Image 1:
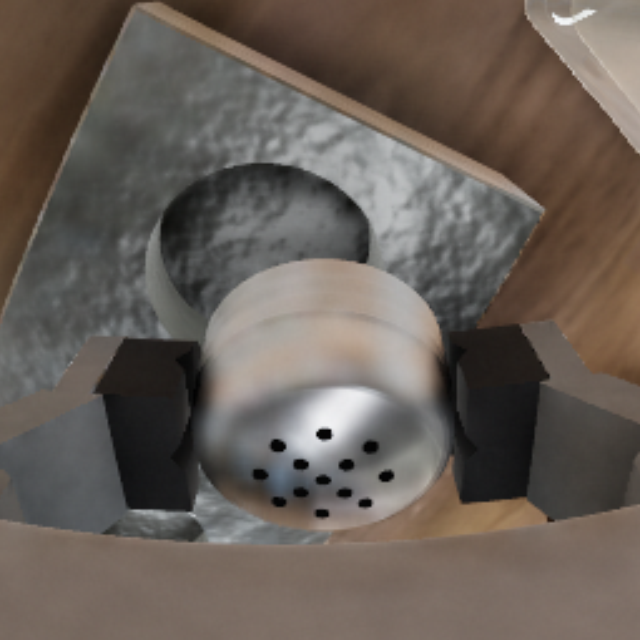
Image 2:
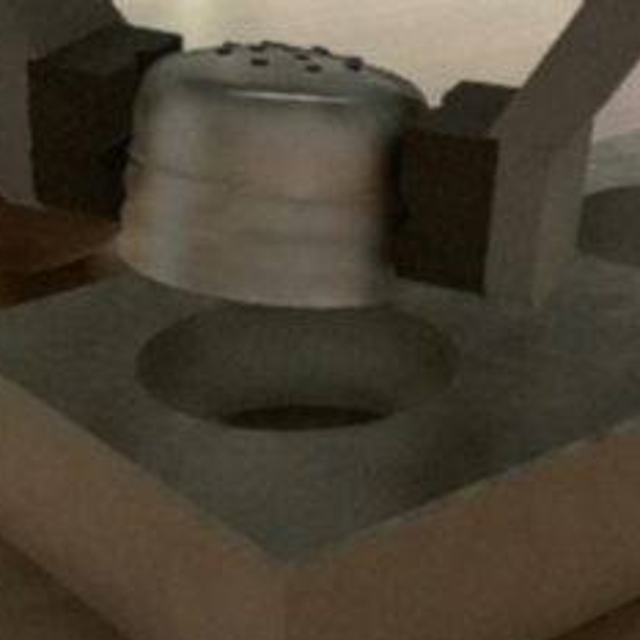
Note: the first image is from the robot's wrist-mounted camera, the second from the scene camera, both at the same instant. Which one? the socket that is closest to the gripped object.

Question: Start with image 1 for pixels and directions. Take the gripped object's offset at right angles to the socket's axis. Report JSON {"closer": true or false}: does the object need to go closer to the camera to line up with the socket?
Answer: {"closer": true}

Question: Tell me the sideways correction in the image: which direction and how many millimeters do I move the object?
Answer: Left, 7.3 mm

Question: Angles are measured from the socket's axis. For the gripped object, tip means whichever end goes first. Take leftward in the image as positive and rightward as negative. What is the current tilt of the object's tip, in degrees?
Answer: -4.6°

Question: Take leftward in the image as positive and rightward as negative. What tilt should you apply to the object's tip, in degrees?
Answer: 4.6°

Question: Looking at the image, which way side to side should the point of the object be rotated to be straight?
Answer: Left

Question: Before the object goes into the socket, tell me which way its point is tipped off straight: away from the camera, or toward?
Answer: Toward
